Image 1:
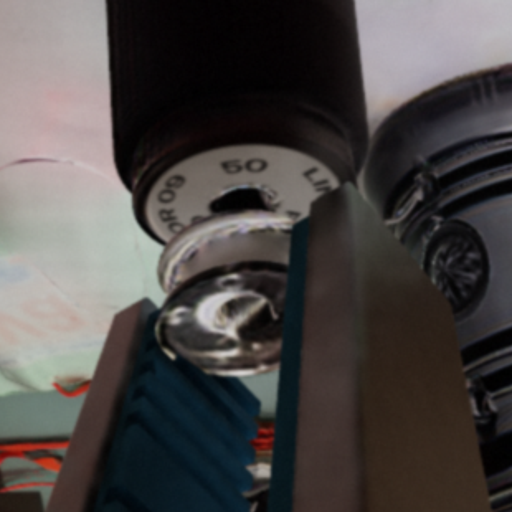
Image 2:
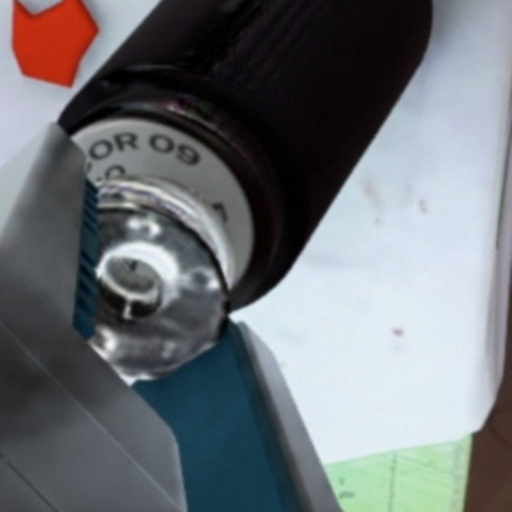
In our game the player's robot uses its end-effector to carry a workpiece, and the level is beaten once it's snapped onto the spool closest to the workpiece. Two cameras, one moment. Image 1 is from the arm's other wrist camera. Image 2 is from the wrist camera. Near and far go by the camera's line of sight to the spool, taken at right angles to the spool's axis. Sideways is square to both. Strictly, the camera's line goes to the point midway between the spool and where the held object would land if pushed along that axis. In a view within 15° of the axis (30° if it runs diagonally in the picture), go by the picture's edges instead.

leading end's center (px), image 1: (238, 263)
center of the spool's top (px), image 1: (245, 204)
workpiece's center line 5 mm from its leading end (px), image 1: (242, 294)
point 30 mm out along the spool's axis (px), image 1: (259, 414)
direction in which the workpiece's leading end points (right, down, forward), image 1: [-0.07, -0.65, 0.76]
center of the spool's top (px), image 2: (149, 221)
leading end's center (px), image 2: (145, 252)
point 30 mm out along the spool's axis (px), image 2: (57, 340)
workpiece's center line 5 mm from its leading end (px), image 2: (137, 273)
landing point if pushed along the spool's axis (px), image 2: (174, 212)
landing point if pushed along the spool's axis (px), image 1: (234, 189)
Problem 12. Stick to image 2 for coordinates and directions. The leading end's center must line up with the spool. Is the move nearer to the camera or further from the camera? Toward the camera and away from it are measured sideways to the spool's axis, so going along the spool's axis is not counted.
further
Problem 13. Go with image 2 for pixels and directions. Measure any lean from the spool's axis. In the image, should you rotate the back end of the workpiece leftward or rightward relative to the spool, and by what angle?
Leftward, 8°
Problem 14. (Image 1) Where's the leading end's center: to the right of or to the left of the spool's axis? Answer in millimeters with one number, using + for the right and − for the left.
-1
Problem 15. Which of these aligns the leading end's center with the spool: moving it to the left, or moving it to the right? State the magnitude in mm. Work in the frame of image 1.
right, 1 mm
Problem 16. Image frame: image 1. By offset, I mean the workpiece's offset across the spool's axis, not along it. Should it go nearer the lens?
No
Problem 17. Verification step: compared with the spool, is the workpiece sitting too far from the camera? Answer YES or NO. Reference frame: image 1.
NO
